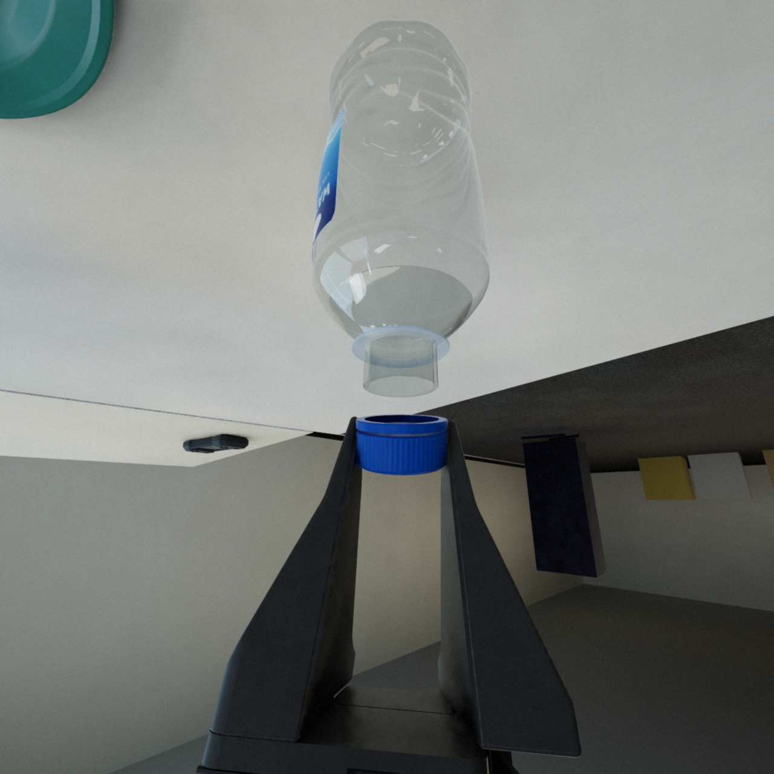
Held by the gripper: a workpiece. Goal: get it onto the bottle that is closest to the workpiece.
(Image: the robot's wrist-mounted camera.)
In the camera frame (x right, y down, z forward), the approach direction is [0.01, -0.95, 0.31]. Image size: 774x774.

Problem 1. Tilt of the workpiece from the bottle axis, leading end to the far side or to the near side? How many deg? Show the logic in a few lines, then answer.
If it were straight, the workpiece would be seen about 77° from end-on
It's seen about 96° from end-on
Its tail end leans 96 - 77 = 19° to the far side, so its leading end points to the near side
Answer: Near side, 19°
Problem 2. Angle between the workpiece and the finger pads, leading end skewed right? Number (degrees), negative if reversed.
-2
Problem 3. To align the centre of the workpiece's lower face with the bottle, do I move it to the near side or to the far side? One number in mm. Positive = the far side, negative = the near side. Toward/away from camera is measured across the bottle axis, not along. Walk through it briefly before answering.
Leading end at [401, 418], bottle at [400, 386]
Gap along the axis ≈ 8.6 mm
Pushed straight on, it lands at [401, 394]
Its miss has a component of 7.1 px to the far side
Scale that way ≈ 0.91 px/mm
Offset = 7.1 / 0.91 = 7.8 mm
Answer: -7.8
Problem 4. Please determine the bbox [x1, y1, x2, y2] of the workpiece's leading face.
[356, 414, 447, 424]
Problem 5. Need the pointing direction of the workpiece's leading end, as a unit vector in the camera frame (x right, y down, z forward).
[0.00, -1.00, -0.02]
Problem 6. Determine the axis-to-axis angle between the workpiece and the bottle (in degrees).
19°
